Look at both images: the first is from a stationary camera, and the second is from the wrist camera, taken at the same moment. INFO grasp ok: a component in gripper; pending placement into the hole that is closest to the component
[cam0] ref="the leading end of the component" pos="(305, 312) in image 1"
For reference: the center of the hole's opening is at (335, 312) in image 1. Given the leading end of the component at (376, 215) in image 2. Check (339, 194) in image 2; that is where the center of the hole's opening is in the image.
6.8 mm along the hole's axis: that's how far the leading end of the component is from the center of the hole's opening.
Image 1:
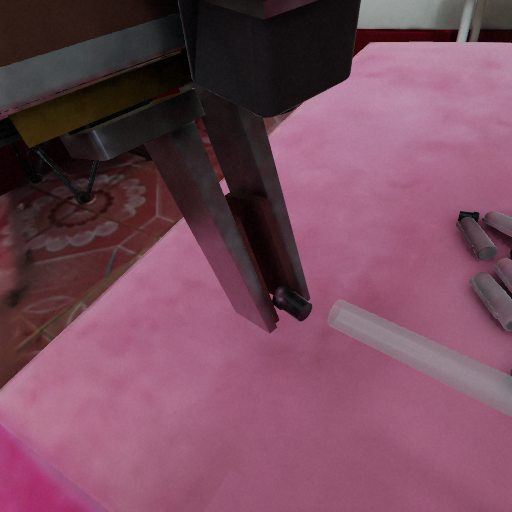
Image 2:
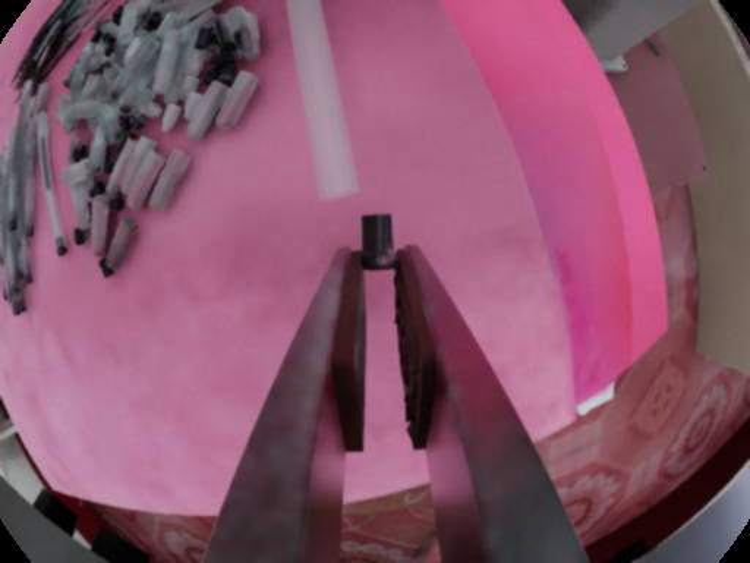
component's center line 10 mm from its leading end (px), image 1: (283, 297)
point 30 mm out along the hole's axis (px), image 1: (265, 278)
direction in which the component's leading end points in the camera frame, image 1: [0.67, 0.43, -0.61]
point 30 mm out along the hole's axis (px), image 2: (365, 316)
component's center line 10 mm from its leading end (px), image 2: (378, 259)
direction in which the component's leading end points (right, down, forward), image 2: [-0.05, -0.99, -0.15]
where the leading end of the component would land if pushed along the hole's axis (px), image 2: (370, 186)
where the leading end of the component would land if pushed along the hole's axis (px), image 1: (323, 321)
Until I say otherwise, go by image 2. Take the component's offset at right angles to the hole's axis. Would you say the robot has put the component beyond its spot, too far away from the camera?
No
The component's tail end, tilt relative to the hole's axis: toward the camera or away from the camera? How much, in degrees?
0 deg
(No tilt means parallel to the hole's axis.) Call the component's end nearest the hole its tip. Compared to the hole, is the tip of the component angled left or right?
Right.
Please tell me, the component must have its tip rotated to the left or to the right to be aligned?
To the left.
